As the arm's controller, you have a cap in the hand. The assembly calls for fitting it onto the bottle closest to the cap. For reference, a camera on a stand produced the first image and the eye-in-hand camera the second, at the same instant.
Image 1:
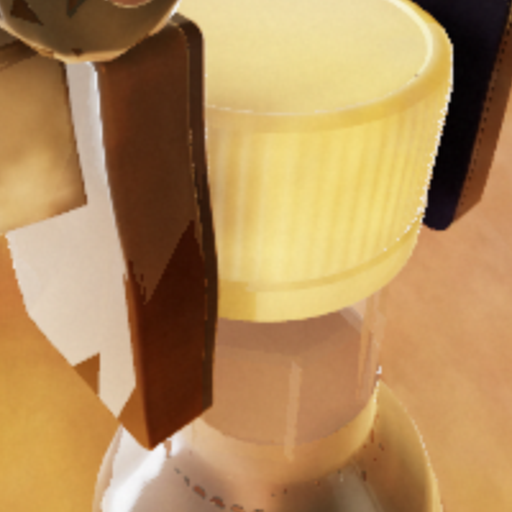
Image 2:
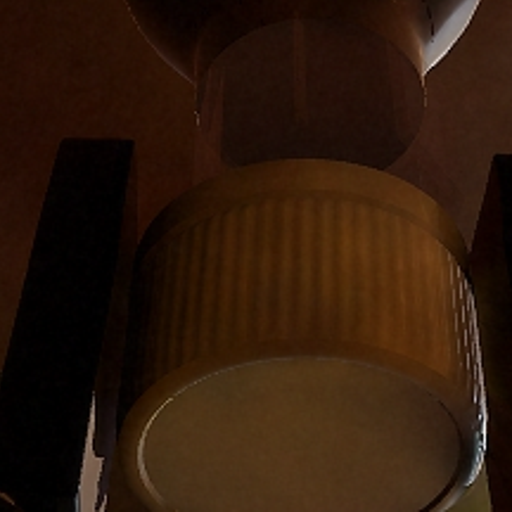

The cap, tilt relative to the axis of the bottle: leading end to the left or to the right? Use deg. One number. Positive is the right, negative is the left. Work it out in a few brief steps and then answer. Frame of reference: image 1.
Leading end at (261, 203)
20 mm back along its center line: (265, 28)
If it were straight, that would be at (265, 31)
The difference has a component of 0.3 px to the right
At about 11.34 px/mm, that's 0.3 / 11.34 = 0.0 mm
Its tail end leans asin(0.0 / 20) = 0° that way
Answer: 0
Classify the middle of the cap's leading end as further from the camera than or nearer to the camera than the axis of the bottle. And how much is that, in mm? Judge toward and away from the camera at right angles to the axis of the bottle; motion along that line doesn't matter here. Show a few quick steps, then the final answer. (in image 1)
Image 1: leading end at (261, 203), bottle at (266, 261)
Image 2: leading end at (301, 279), bottle at (324, 220)
Let g be the gap along the axis, d the offset away from image 1's camera, and s the offset to the right in image 1
s ≈ -0.7 mm
In image 1 it looks 6.1 mm out along the axis: 0.7 g + 0.71 d = 6.1
In image 2 it looks -2.6 mm across the axis (right is positive): -0.78 d - 0.63 s = -2.6
Solving: g = 4.8 mm, d = 3.9 mm
Answer: 3.9 mm further
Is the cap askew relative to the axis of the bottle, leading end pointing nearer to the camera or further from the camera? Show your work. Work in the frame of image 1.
Leading end at (261, 203)
20 mm back along its center line: (265, 28)
If it were straight, that would be at (265, 31)
The difference has a component of 3.1 px further from the camera
At about 5.33 px/mm, that's 3.1 / 5.33 = 0.6 mm
Its tail end leans asin(0.6 / 20) = 2° that way, so its leading end points nearer to the camera
Answer: Nearer
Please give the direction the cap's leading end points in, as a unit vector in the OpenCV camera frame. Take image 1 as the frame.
[-0.02, 0.77, 0.63]
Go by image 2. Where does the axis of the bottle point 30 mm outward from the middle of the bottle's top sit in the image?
(340, 495)
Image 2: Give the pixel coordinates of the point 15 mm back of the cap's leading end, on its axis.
(302, 413)
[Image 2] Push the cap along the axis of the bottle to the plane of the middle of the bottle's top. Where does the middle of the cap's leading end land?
(300, 242)
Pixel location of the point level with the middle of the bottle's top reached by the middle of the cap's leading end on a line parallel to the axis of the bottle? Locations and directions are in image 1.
(260, 236)
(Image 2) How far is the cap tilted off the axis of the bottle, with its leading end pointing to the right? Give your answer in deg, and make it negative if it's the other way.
1
